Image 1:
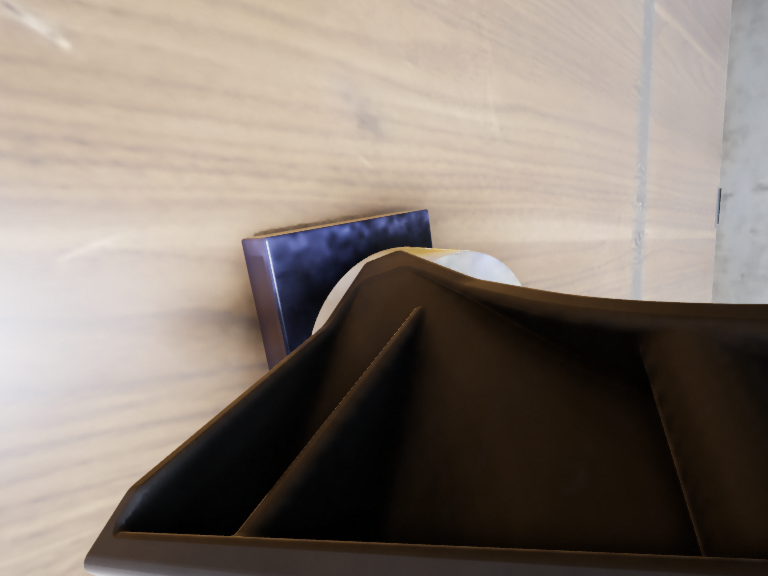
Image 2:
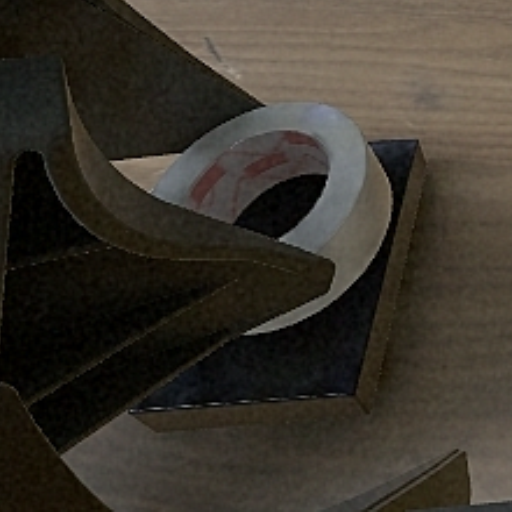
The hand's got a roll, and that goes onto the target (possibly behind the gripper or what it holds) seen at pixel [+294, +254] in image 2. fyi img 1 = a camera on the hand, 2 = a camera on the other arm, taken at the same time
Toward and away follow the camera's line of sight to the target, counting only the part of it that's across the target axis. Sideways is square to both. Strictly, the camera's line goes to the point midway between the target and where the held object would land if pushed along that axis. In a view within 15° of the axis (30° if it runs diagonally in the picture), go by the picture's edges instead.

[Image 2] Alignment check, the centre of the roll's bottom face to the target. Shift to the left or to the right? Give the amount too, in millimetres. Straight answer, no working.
3.2 mm left
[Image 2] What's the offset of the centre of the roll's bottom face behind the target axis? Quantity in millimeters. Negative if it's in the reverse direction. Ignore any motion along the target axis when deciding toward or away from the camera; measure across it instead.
1.9
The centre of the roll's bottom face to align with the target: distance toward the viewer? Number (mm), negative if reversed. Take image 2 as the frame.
1.9
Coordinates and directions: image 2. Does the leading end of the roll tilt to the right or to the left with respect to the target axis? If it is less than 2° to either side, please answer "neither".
right
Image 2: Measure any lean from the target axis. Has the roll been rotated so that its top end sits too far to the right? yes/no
no
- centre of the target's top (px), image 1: [379, 353]
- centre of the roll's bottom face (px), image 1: [399, 348]
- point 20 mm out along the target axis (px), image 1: [419, 366]
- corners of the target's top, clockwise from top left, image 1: [262, 236], [429, 207], [455, 431], [321, 522]
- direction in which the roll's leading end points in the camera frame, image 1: [-0.60, -0.12, 0.79]
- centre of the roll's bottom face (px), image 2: [291, 229]
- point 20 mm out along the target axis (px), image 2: [274, 225]
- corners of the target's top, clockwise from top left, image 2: [248, 145], [419, 136], [354, 397], [123, 415]
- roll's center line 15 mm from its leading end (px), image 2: [273, 208]
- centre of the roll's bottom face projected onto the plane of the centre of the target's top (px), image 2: [301, 244]
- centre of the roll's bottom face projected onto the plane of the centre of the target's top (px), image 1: [380, 343]
